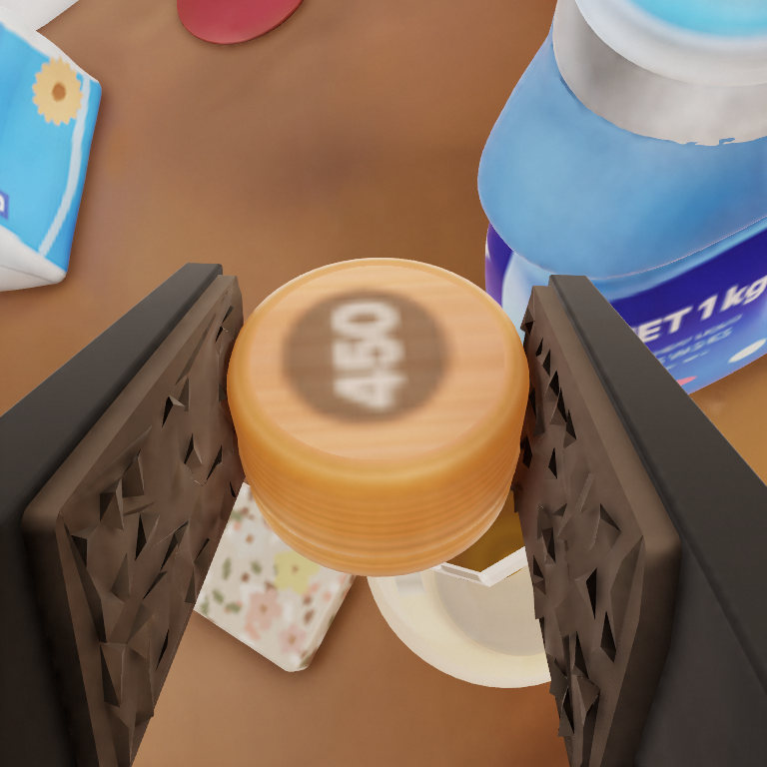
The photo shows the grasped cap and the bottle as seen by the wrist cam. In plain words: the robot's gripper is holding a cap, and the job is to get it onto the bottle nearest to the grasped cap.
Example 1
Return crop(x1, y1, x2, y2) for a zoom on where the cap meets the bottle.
crop(200, 330, 630, 760)
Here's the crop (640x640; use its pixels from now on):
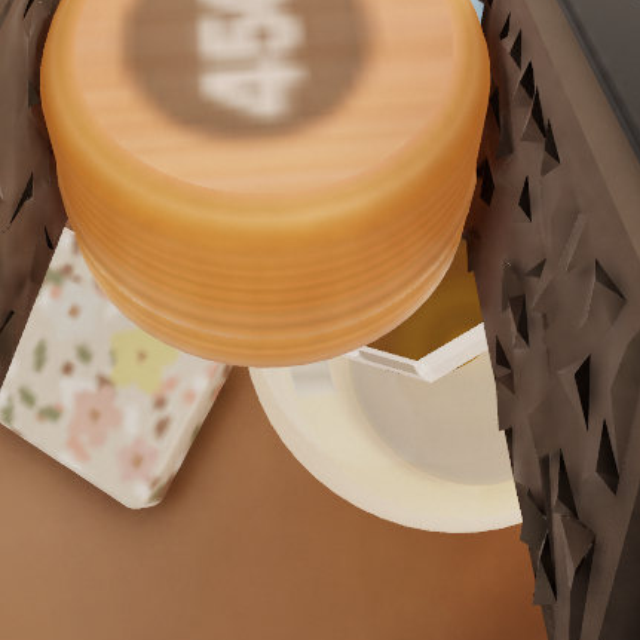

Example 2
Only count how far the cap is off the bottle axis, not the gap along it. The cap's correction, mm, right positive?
6.6 mm

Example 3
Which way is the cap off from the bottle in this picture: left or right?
left

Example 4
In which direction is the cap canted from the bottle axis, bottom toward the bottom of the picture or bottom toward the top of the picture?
Down

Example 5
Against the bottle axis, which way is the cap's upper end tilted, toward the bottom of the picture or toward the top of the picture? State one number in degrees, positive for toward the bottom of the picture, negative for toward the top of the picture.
-19.4

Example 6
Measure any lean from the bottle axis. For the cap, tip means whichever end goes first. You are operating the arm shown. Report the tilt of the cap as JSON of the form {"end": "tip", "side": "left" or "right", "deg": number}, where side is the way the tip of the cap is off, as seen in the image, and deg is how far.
{"end": "tip", "side": "left", "deg": 11.3}

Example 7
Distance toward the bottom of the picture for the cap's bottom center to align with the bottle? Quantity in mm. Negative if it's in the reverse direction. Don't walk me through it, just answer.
-0.3

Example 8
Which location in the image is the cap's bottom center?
[268, 184]

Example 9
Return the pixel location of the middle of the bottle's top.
[401, 253]

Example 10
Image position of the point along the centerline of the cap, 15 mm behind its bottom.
[265, 68]

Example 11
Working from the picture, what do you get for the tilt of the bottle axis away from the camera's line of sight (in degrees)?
11.3 degrees

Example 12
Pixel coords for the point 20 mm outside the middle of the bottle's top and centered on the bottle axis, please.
[378, 218]

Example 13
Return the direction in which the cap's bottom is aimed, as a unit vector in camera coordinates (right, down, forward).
[0.01, 0.62, 0.79]

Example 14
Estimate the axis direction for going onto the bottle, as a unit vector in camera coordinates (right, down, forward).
[0.22, 0.31, 0.92]

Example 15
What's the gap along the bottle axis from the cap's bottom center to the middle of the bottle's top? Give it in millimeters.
Hard to tell from nearly end-on: probably 31 to 44 mm. A look from the side would settle it.

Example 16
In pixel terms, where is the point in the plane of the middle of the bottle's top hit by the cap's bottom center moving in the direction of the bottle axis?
[343, 258]
